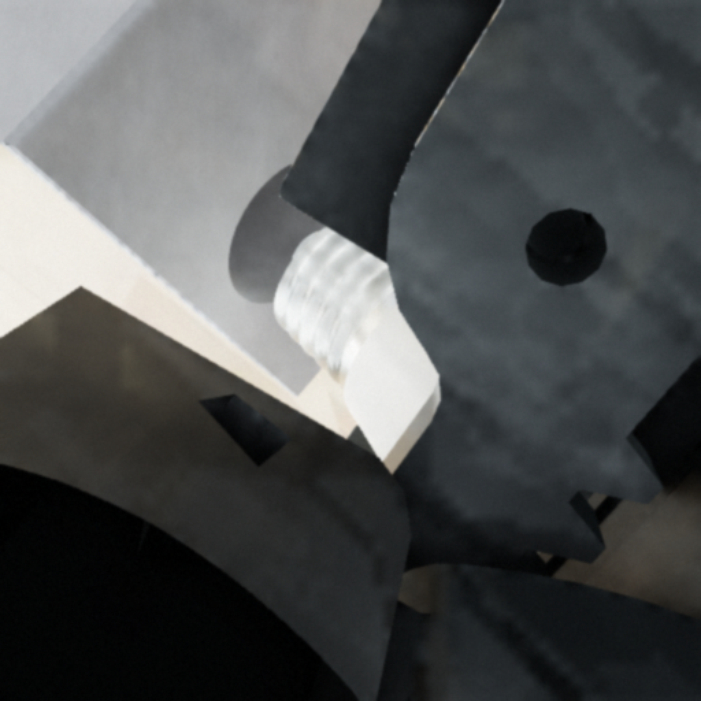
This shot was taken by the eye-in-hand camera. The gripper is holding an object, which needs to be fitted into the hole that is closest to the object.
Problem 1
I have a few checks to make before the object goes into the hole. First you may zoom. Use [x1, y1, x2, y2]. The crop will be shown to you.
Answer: [170, 10, 530, 370]
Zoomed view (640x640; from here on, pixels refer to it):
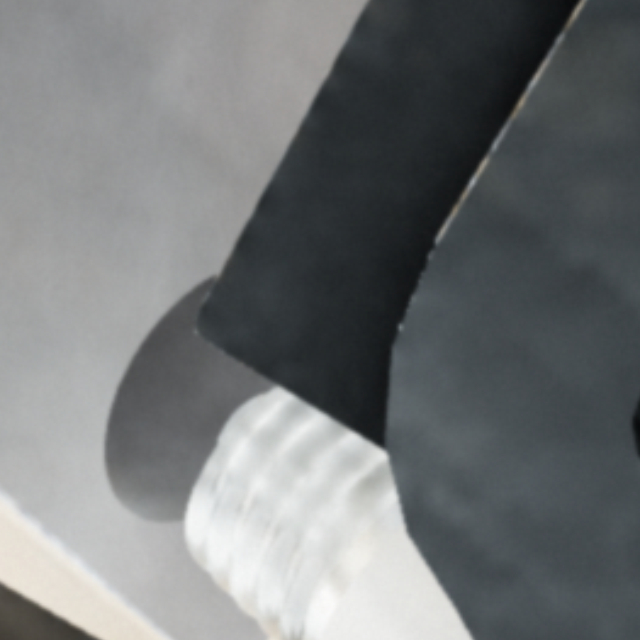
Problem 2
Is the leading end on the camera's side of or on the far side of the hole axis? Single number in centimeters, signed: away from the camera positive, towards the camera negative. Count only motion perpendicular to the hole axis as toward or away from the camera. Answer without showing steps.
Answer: 0.46
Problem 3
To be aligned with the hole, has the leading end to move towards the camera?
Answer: Yes
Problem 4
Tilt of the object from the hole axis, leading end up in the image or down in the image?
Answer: Up
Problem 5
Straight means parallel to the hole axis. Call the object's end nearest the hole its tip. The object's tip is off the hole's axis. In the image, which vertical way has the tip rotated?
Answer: Up
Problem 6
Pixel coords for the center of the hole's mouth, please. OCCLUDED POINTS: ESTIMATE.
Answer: (218, 398)
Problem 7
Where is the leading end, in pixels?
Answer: (244, 423)
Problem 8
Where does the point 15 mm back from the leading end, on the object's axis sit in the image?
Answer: (342, 512)
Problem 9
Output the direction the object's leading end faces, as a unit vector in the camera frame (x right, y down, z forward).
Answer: [-0.65, -0.63, 0.43]
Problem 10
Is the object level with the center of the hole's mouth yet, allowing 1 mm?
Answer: Yes
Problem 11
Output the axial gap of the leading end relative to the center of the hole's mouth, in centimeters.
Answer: 0.10 cm
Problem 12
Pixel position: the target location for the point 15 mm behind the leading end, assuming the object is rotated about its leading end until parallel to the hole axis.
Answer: (351, 498)
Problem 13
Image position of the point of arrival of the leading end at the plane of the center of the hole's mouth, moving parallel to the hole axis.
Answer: (237, 418)
